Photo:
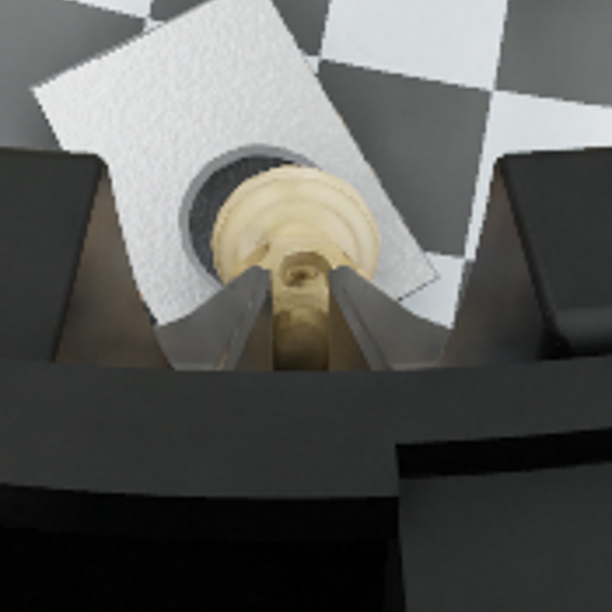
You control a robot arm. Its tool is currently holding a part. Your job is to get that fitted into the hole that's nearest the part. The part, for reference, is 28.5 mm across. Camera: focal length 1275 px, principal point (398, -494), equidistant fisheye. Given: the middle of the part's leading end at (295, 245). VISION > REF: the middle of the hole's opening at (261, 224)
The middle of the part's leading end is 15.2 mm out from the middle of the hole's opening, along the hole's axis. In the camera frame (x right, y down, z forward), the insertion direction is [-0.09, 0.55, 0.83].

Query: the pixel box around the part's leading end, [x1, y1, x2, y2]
[212, 165, 379, 322]
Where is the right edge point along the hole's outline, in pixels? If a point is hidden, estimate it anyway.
(346, 226)
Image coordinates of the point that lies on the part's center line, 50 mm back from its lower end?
(299, 319)
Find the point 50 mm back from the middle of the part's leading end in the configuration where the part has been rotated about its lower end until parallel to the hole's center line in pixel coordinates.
(301, 244)
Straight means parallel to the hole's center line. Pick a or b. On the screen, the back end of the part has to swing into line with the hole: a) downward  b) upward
b
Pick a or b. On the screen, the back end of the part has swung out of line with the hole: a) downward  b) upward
a
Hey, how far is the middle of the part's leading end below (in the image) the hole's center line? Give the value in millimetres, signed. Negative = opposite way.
3.7
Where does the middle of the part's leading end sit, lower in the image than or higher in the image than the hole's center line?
Lower
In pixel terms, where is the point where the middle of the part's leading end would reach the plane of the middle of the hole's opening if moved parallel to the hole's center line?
(294, 245)
